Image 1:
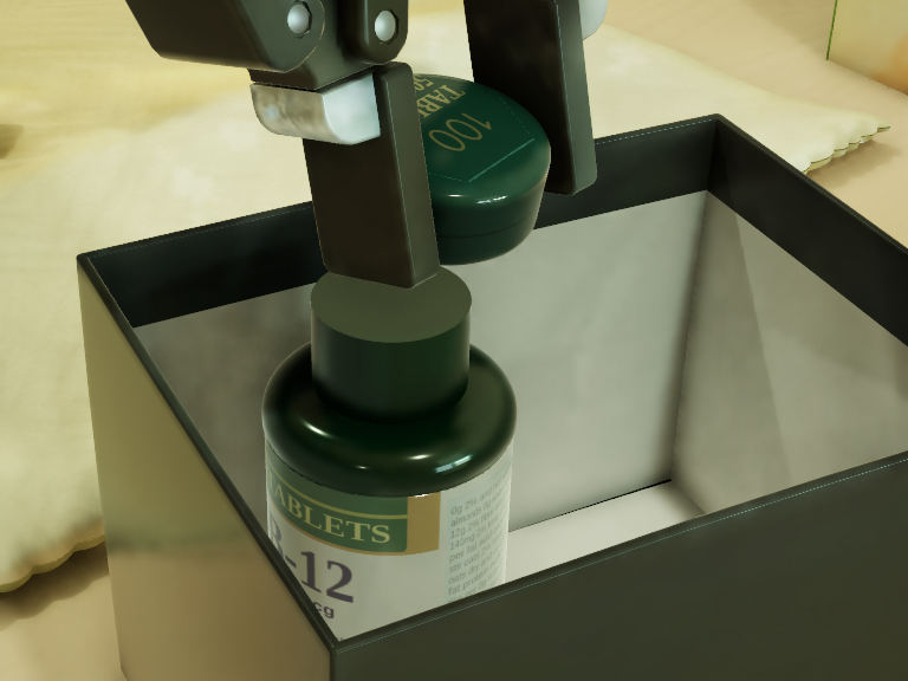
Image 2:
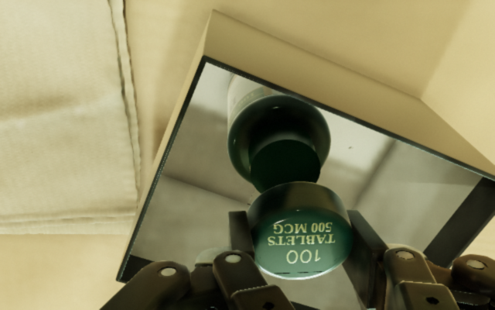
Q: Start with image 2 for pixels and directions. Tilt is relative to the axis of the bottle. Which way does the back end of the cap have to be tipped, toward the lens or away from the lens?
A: Toward the lens
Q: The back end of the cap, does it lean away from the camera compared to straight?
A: Yes
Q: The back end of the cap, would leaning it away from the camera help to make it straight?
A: No
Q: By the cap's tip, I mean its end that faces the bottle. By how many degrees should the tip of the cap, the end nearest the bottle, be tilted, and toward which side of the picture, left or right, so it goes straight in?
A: 3° to the left
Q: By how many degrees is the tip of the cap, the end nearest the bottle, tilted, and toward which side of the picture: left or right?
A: 3° to the right
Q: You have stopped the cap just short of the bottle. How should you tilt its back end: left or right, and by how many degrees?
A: Right, 3°
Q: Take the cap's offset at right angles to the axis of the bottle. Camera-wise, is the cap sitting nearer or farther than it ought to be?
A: farther
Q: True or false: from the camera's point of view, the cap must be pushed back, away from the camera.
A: False
